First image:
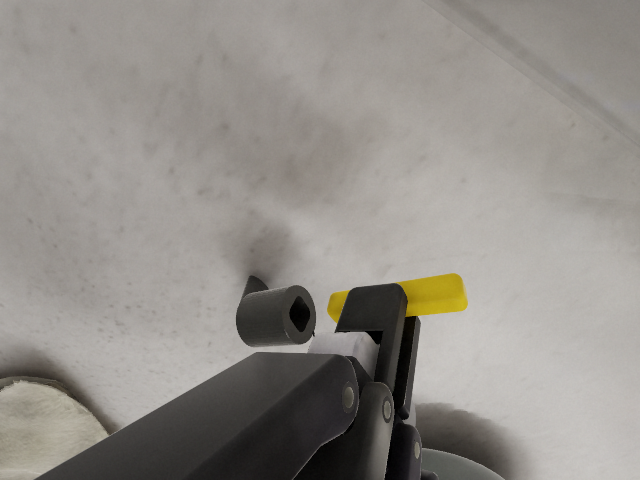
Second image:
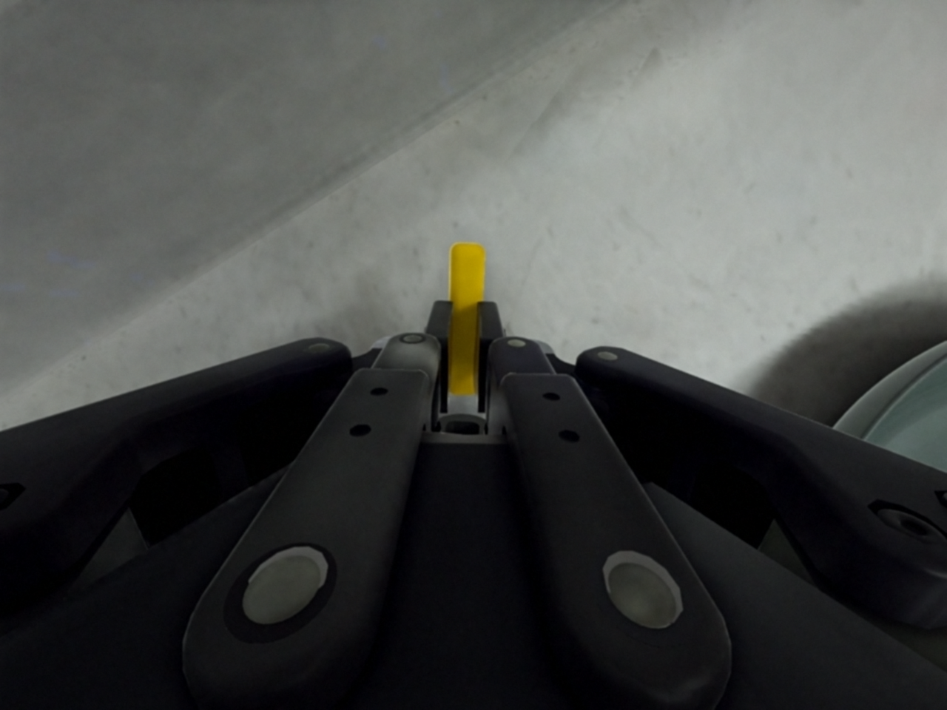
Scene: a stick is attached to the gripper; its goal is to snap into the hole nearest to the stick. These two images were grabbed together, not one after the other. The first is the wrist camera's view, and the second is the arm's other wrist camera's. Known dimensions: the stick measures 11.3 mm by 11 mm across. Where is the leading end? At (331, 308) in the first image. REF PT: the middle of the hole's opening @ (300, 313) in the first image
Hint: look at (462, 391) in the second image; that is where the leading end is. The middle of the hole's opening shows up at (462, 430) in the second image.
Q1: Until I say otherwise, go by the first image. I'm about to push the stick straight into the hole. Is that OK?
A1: Not yet. Roll the stick 11° clockwise, as seen from its rear end. Then guide it straight in.
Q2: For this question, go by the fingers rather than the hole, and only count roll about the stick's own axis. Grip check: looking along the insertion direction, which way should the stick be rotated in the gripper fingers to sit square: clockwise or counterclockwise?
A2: Clockwise
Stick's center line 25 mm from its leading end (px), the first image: (388, 301)
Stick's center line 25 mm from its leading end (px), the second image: (464, 326)
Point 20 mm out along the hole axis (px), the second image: (463, 383)
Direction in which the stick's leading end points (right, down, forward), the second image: [-0.04, 0.94, 0.34]
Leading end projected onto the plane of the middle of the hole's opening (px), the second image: (461, 430)
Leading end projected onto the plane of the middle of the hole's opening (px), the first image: (299, 312)
